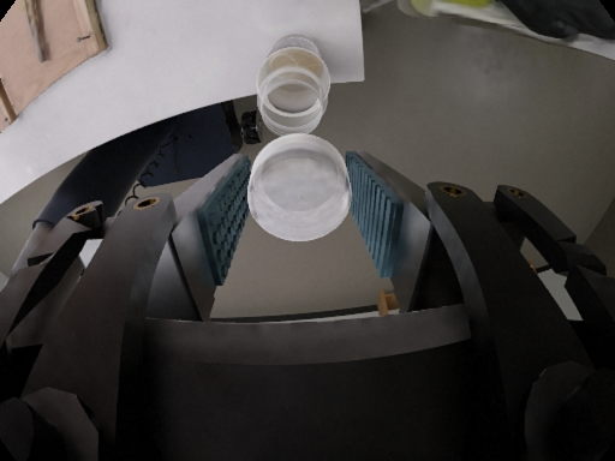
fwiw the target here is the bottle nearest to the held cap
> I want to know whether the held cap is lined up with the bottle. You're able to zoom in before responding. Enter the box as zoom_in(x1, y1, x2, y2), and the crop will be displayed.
zoom_in(250, 40, 450, 240)
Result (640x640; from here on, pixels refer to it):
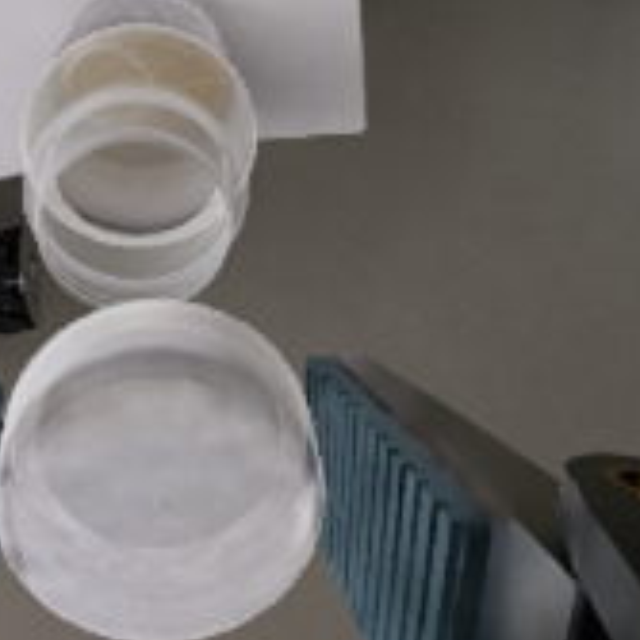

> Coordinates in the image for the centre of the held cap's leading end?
(158, 444)

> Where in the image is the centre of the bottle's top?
(133, 225)

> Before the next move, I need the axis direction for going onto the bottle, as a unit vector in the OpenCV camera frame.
[-0.04, -0.75, 0.66]

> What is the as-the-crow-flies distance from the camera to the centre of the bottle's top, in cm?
14.3 cm

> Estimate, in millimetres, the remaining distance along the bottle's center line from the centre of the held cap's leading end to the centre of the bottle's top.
41.7 mm

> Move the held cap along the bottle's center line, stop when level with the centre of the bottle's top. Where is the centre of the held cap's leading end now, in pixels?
(154, 307)

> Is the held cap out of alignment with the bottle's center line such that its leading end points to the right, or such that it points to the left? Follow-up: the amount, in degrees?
right, 1°

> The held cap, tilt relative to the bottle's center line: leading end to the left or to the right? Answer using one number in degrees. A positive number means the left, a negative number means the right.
-1

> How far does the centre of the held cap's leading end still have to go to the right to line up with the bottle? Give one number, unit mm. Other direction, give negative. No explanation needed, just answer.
-3.6

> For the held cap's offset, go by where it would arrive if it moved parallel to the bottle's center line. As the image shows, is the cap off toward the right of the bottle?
Yes

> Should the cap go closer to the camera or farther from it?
Closer

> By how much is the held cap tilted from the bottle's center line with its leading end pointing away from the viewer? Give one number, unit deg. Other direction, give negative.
12
